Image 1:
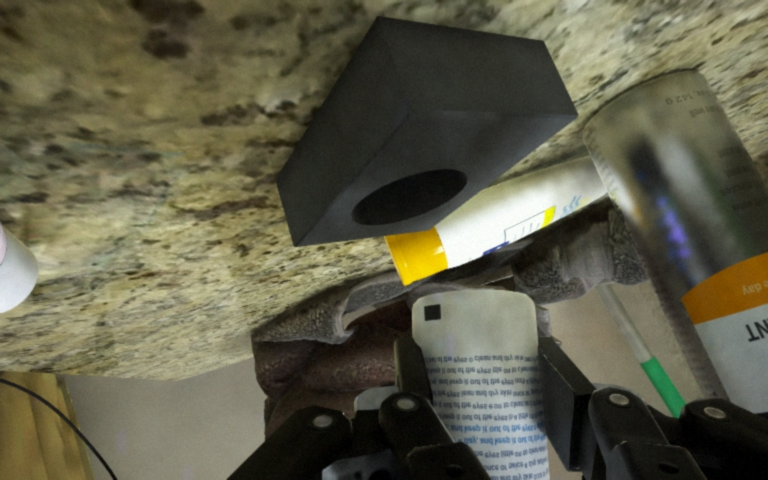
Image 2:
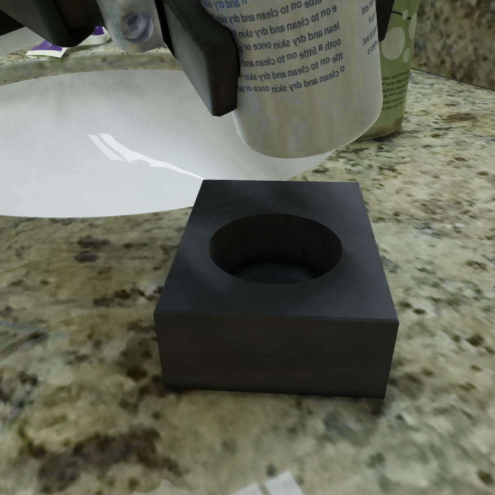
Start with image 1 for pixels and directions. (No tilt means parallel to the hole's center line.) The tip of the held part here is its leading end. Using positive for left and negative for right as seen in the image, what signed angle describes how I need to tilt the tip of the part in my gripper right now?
17°
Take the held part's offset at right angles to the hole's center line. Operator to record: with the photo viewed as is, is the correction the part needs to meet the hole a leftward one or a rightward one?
Leftward
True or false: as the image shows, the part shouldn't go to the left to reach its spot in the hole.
False
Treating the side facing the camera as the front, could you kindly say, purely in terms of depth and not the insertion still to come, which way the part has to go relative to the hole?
Toward the front
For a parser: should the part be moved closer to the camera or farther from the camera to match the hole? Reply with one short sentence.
It should be moved closer to the camera.
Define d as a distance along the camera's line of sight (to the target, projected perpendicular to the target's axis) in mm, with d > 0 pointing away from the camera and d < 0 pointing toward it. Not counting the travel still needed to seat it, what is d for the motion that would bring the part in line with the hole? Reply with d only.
-3.6
